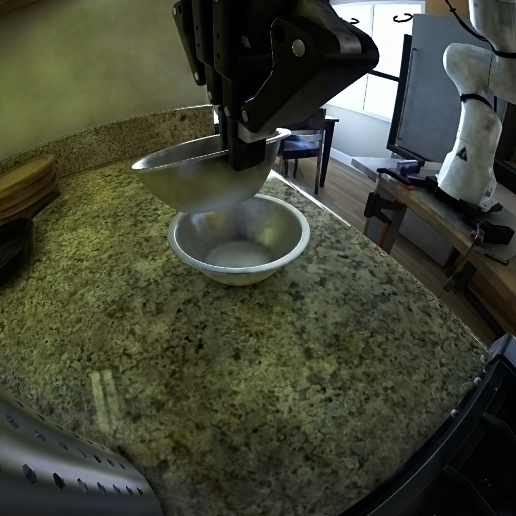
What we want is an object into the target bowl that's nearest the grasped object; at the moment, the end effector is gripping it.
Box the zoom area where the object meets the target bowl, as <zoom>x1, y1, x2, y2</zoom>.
<zoom>30, 80, 350, 400</zoom>
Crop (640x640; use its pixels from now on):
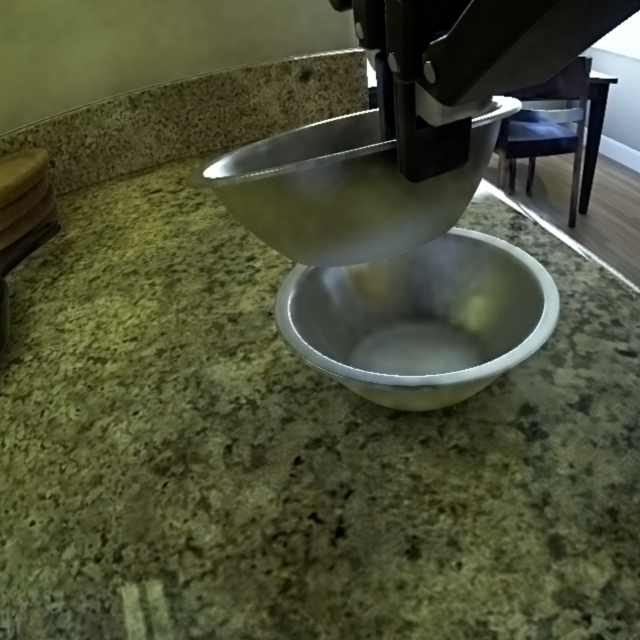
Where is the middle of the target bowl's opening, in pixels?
(416, 287)
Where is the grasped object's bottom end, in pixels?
(373, 233)
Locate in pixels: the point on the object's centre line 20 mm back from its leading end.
(364, 191)
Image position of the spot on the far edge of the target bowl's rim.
(410, 229)
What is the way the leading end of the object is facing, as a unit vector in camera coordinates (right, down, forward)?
[0.15, 0.83, 0.54]
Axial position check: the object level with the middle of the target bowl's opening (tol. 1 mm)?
No
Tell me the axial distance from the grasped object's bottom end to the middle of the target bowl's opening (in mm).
34.3
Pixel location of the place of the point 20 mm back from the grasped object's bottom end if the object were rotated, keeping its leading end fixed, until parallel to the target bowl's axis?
(371, 192)
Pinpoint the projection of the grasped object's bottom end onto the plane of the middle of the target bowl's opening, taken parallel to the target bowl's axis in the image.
(378, 297)
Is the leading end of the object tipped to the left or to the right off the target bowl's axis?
Right
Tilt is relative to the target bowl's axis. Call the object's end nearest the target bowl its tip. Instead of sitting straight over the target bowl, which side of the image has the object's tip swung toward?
Right
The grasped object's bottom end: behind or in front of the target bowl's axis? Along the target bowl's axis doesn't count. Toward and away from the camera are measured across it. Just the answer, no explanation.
In front
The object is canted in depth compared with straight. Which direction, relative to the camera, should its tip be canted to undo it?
Away from the camera
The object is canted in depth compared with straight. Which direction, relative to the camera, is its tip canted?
Toward the camera
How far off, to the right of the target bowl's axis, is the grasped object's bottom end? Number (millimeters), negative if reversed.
-18.6
